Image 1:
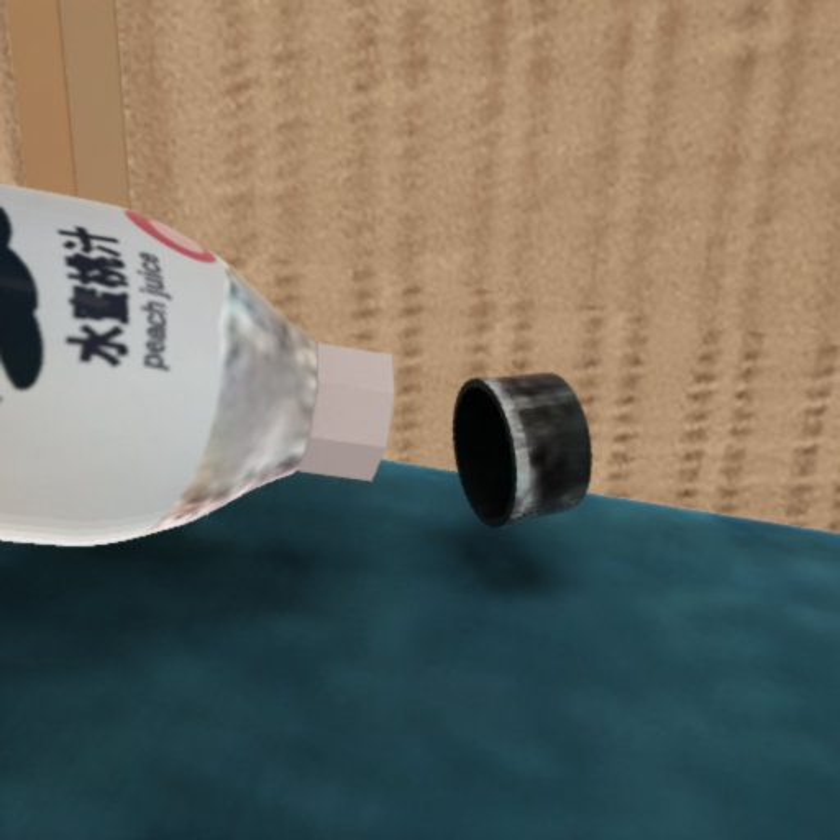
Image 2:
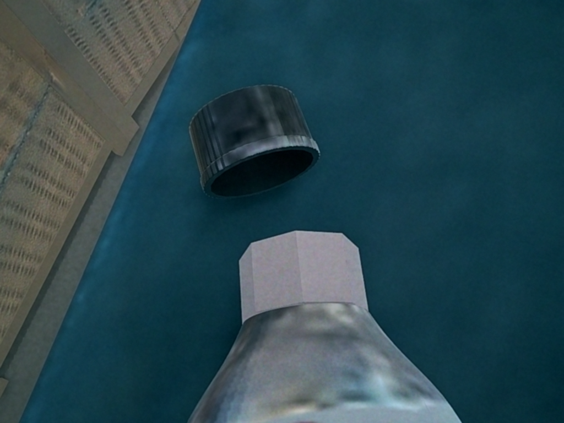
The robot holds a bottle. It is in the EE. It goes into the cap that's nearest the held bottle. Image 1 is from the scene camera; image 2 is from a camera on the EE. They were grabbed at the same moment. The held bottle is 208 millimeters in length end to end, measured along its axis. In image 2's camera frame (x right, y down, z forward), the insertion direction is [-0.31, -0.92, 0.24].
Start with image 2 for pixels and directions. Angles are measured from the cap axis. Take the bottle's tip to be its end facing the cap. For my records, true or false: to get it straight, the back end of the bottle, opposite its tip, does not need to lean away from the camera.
False
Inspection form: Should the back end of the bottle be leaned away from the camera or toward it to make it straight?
The back end should be leaned 12.1° away from the camera.
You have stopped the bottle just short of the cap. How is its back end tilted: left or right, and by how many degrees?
Left, 11.9°
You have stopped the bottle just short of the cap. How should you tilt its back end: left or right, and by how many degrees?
Right, 11.9°
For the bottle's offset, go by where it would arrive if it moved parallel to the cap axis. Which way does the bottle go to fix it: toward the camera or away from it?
Away from the camera, 14.0 mm.
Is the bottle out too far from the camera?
No
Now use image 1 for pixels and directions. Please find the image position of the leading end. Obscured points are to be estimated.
x=375, y=416
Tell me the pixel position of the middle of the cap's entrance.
x=483, y=453
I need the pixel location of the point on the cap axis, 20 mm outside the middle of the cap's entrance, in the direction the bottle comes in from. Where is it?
x=398, y=467
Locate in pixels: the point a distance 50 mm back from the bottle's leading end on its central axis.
x=132, y=381
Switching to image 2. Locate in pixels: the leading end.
x=298, y=254
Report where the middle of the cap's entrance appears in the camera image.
x=262, y=174
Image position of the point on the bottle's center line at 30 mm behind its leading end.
x=312, y=387
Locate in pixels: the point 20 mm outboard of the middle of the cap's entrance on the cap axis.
x=285, y=242
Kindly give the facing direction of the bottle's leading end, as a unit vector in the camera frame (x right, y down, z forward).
[-0.09, -0.90, 0.43]
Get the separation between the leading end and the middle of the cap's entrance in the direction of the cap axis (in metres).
0.0262 m
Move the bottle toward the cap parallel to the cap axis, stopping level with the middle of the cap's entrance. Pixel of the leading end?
x=264, y=154
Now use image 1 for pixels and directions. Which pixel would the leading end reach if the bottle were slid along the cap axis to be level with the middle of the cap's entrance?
x=490, y=399
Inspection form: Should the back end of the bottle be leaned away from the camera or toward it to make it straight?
The back end should be leaned 5.1° toward the camera.
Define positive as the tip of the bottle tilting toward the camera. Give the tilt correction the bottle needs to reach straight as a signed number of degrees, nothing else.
-5.1
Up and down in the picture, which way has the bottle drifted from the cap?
Up
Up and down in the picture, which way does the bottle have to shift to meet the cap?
Down
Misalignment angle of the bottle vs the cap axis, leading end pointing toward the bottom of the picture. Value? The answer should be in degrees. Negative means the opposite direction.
+16.1
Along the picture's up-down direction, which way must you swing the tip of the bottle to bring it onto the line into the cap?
Upward
